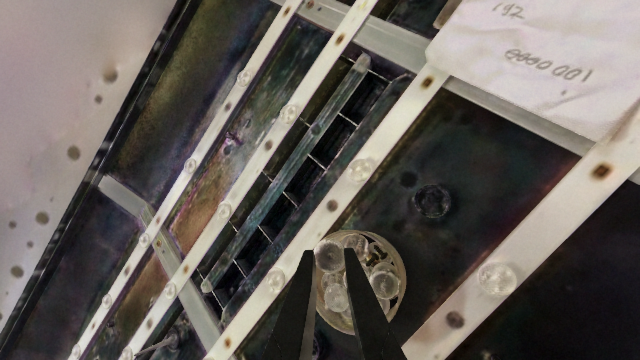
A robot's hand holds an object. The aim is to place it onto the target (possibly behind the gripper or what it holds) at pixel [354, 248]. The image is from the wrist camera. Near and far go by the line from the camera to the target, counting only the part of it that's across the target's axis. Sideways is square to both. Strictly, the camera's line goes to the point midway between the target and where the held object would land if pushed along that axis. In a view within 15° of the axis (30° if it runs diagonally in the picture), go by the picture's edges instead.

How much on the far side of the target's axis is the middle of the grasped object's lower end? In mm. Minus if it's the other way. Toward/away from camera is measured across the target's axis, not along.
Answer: -0.2
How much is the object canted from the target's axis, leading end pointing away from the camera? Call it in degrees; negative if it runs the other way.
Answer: 24
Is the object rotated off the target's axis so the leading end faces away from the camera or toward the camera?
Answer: away
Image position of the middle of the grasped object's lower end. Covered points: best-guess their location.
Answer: (329, 255)
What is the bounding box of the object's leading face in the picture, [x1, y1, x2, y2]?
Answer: [313, 238, 346, 272]
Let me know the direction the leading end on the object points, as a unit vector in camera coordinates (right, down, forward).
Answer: [0.05, 0.17, 0.98]
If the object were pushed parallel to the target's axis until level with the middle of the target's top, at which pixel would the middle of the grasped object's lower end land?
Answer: (354, 248)
